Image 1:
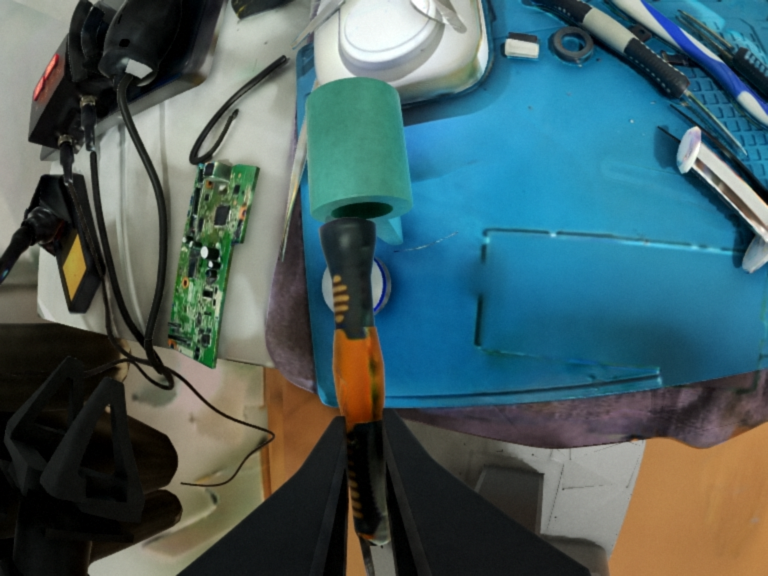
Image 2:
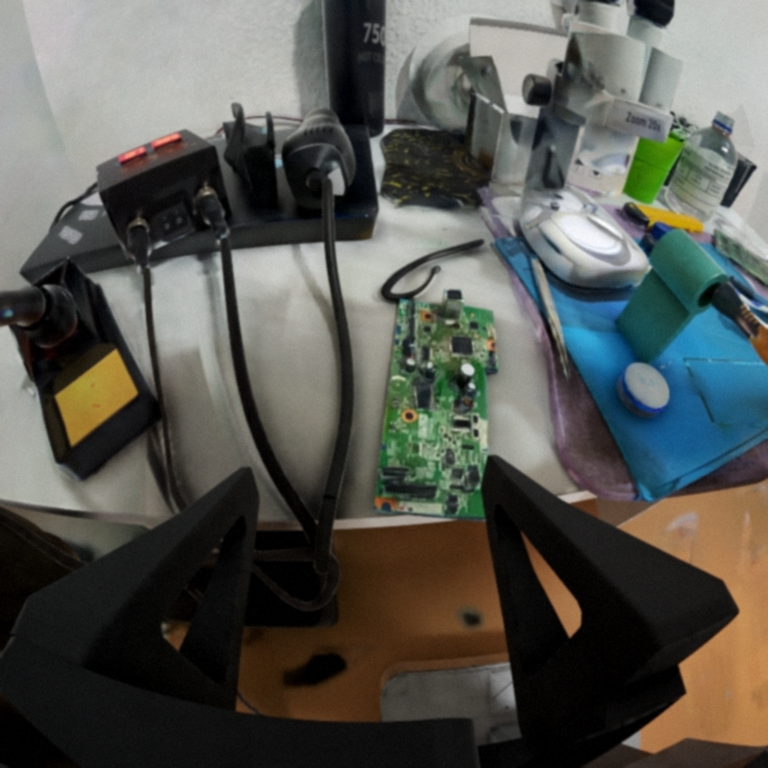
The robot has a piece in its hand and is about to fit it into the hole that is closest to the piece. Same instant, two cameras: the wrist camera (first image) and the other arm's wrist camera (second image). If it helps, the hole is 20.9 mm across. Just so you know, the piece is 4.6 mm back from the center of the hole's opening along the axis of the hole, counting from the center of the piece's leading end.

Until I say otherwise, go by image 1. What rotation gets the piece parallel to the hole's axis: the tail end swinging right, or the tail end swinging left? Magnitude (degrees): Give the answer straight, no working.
1° right

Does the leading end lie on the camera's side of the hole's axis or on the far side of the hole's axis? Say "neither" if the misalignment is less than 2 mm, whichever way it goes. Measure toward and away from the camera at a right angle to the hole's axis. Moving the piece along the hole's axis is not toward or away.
camera's side

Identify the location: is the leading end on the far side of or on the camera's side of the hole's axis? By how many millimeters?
5 mm to the camera's side

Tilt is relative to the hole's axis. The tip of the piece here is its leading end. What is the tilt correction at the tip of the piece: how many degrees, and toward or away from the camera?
5° toward the camera

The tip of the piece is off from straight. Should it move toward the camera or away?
toward
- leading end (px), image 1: [347, 222]
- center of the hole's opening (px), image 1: [362, 211]
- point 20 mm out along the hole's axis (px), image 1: [367, 271]
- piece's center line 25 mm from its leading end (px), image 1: [353, 300]
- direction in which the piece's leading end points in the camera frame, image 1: [-0.09, -0.98, 0.16]
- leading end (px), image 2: [718, 292]
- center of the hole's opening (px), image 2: [709, 295]
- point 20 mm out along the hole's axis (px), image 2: [729, 320]
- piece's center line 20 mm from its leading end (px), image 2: [740, 315]
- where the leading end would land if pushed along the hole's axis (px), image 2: [713, 286]
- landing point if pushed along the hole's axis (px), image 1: [346, 208]
